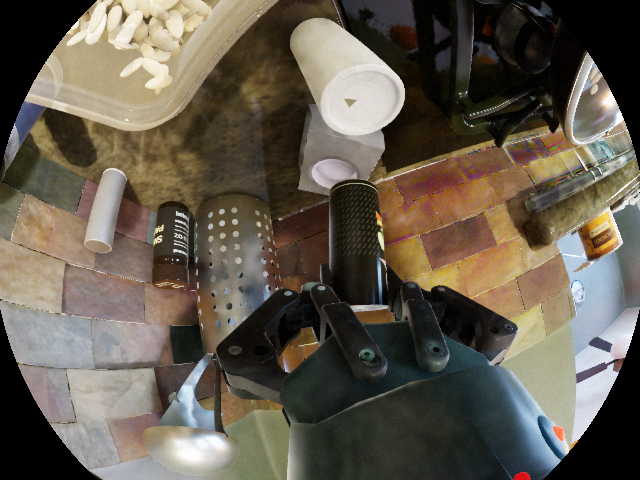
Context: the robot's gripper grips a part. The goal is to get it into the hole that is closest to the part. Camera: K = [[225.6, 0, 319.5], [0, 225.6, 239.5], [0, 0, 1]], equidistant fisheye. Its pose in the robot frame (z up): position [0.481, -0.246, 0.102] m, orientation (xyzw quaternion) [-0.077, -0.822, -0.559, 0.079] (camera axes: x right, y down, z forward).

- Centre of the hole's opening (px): (334, 175)
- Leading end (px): (353, 192)
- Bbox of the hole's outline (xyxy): [311, 159, 356, 189]
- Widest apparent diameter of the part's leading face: 49 px
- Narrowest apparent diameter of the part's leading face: 27 px
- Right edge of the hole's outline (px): (356, 177)
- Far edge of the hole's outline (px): (333, 189)
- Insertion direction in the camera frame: [0.13, -0.89, 0.43]
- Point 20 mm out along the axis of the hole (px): (331, 192)
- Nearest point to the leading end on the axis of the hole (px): (331, 195)
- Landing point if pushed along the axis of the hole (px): (354, 171)
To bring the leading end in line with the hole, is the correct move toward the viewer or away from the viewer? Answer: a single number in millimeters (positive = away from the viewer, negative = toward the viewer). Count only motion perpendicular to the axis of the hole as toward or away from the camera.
7.0
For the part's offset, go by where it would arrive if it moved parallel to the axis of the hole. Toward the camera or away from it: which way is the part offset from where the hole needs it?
Toward
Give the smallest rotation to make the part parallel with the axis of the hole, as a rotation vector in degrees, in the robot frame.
[4, 7, -1]
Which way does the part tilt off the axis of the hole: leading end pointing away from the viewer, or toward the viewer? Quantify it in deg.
4 deg toward
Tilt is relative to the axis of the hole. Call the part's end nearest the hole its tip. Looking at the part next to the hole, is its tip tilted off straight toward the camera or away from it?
Its tip is tilted off toward the camera.
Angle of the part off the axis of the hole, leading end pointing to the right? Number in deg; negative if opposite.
-7
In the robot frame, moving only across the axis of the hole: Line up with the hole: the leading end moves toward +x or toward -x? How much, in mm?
17.0 mm +x
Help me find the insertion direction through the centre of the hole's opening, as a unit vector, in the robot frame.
[-0.33, 0.08, -0.94]
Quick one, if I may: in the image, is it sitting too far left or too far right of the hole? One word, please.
right
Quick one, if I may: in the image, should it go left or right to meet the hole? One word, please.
left
